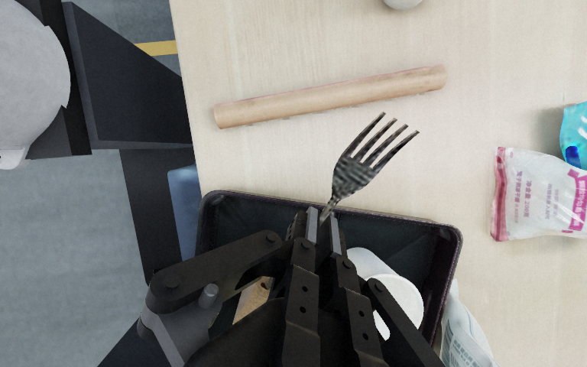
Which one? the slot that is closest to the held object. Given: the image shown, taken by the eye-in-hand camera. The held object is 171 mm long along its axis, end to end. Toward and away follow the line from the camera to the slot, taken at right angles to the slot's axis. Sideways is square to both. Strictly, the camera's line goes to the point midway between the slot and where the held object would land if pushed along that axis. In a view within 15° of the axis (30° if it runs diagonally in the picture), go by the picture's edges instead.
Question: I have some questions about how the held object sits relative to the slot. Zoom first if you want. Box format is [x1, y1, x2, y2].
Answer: [210, 230, 310, 330]
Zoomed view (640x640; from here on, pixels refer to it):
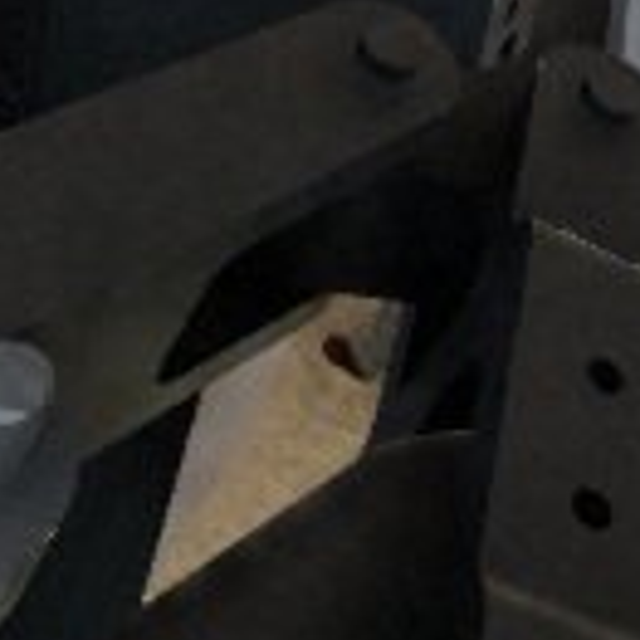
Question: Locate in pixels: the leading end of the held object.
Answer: (370, 374)
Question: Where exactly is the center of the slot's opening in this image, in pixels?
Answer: (362, 363)
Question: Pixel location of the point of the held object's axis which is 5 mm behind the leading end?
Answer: (384, 355)
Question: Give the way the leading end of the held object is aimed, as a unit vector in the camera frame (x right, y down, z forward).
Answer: [-0.43, 0.72, 0.55]
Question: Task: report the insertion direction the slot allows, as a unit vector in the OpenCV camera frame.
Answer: [-0.40, 0.73, 0.55]
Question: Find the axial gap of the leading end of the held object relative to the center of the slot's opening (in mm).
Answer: 2.0
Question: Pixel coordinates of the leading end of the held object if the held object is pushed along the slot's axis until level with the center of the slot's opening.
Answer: (365, 381)
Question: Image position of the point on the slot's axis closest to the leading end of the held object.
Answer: (368, 356)
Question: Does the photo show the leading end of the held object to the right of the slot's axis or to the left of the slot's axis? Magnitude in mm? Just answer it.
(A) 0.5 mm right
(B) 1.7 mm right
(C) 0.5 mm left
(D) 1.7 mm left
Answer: B
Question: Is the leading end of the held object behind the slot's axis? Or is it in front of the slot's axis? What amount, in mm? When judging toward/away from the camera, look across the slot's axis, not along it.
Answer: 1.9 mm in front
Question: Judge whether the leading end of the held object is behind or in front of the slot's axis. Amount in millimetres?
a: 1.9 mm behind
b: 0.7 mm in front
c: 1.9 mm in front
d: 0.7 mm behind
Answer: c
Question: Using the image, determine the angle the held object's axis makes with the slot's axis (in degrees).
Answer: 1.7
